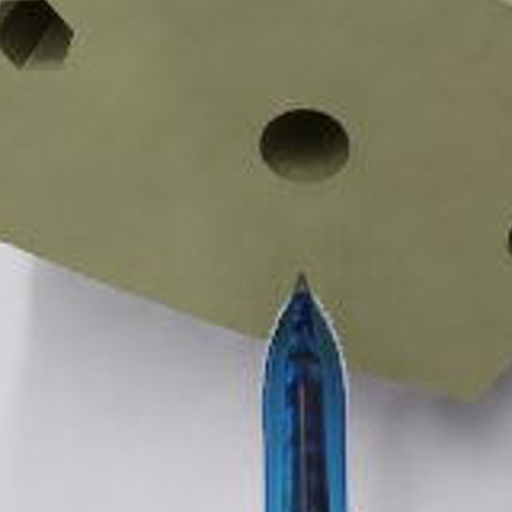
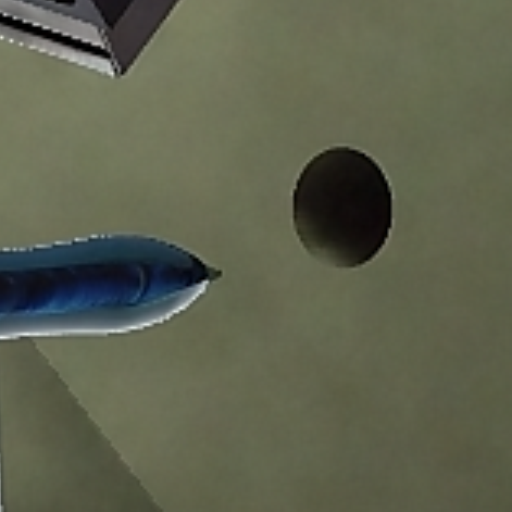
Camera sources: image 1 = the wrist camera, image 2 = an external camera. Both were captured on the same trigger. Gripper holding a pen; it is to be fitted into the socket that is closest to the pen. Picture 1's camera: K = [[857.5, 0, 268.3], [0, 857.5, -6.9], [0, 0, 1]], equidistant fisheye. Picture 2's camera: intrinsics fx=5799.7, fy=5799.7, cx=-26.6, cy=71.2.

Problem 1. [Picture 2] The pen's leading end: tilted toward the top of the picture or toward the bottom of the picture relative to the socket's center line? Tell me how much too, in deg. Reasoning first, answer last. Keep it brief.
Leading end at [220, 273]
30 mm back along its center line: [54, 289]
If it were straight, that would be at [42, 280]
The difference has a component of 9.3 px toward the bottom of the picture
At about 10.15 px/mm, that's 9.3 / 10.15 = 0.9 mm
Its rear end leans asin(0.9 / 30) = 2° that way, so its leading end points toward the top of the picture
Answer: 2° up
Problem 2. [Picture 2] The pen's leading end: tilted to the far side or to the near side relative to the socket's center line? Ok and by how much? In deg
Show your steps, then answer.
If it were straight, the pen would be seen about 36° from end-on
It's seen about 33° from end-on
Its rear end leans 36 - 33 = 3° to the near side, so its leading end points to the far side
Answer: 3° to the far side
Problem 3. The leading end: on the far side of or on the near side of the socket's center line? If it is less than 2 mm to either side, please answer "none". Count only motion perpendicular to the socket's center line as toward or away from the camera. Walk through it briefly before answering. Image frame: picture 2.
Picture 2: leading end at [220, 273], socket at [342, 208]
Picture 1: leading end at [301, 273], socket at [304, 147]
Let g be the gap along the axis, d the offset away from picture 2's camera, and s the offset downward in picture 2
s ≈ 6.4 mm
In picture 2 it looks 12.6 mm out along the axis: 0.57 g + 0.82 d - 0.01 s = 12.6
In picture 1 it looks 0.6 mm across the axis (right is positive): -0.9 d + 0.44 s = 0.6
Solving: g = 18.7 mm, d = 2.5 mm
Answer: Far side
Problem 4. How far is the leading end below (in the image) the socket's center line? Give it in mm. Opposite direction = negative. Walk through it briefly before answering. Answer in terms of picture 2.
Leading end at [220, 273], socket at [342, 208]
Gap along the axis ≈ 18.8 mm
Pushed straight in, it lands at [325, 269]
Its miss has a component of 60.5 px toward the bottom of the picture
Scale that way ≈ 9.51 px/mm
Offset = 60.5 / 9.51 = 6.4 mm
Answer: 6.4
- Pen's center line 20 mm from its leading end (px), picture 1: [304, 394]
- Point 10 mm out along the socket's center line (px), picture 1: [302, 190]
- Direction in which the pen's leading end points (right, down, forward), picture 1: [0.01, -0.42, 0.91]
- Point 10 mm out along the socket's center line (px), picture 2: [287, 209]
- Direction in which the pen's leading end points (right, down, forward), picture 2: [0.58, -0.02, 0.81]
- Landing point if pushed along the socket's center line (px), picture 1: [306, 185]
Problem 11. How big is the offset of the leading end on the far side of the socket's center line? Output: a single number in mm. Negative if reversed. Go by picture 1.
6.8
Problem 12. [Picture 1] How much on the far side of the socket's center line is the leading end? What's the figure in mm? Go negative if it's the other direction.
6.8
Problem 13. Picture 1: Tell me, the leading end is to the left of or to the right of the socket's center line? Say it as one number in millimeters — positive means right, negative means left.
0.6
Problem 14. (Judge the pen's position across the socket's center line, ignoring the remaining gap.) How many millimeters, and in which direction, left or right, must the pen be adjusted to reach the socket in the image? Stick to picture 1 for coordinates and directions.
0.6 mm, left
